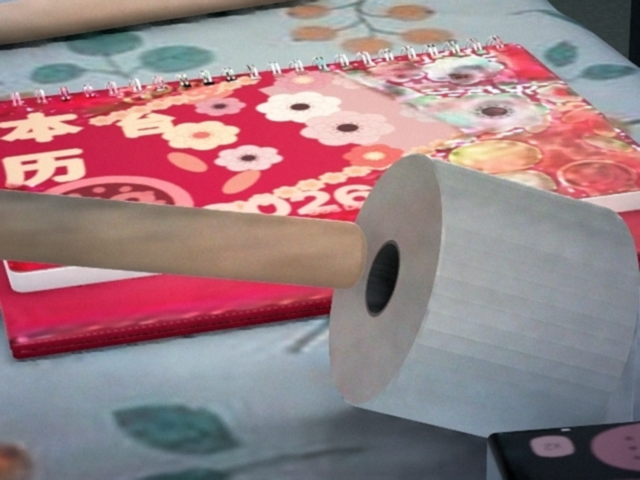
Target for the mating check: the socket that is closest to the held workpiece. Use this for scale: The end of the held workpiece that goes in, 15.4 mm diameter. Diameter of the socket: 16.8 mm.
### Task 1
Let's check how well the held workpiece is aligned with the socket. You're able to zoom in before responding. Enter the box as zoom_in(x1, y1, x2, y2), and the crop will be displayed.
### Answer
zoom_in(110, 60, 500, 450)
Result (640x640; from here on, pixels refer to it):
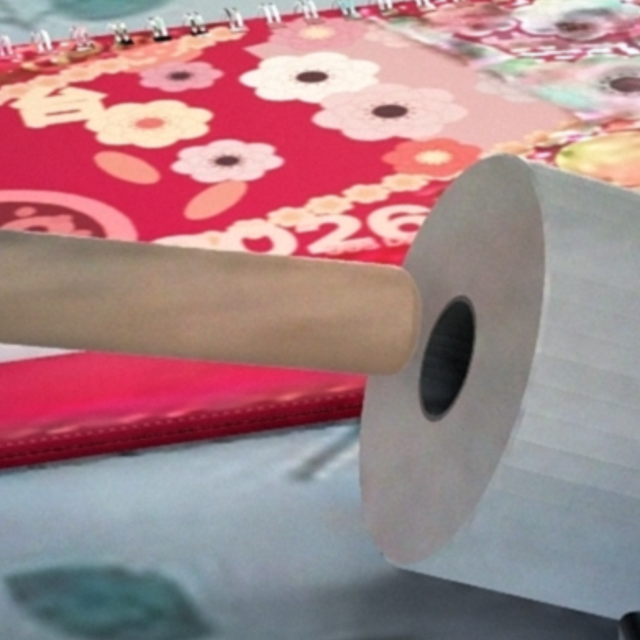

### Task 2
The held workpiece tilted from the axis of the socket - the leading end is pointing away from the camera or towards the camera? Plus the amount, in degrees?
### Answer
towards, 8 degrees

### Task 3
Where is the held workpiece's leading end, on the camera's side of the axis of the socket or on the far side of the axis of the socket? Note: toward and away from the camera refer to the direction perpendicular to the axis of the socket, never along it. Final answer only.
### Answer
camera's side

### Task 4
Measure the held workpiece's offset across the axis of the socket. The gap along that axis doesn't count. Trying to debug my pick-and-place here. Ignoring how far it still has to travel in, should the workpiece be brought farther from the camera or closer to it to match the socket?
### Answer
Farther

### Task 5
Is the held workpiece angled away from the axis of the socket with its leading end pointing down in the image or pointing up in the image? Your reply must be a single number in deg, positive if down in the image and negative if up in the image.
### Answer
-10

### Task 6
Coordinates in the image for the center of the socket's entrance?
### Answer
x=447, y=358

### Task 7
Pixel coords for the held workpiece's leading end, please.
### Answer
x=418, y=323

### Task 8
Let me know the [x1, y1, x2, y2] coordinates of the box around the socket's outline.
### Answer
[421, 301, 473, 416]

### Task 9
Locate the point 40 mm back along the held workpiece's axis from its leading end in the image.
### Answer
x=133, y=298

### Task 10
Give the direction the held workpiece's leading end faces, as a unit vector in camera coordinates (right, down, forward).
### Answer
[0.98, 0.09, 0.20]

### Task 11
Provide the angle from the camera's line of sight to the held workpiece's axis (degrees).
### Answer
77 degrees

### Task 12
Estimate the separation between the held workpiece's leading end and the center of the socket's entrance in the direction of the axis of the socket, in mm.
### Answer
8 mm

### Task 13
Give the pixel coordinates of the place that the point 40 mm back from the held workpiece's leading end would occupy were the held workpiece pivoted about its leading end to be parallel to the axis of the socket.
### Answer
x=150, y=251

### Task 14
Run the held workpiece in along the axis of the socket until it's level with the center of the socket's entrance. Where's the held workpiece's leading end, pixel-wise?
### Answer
x=469, y=337
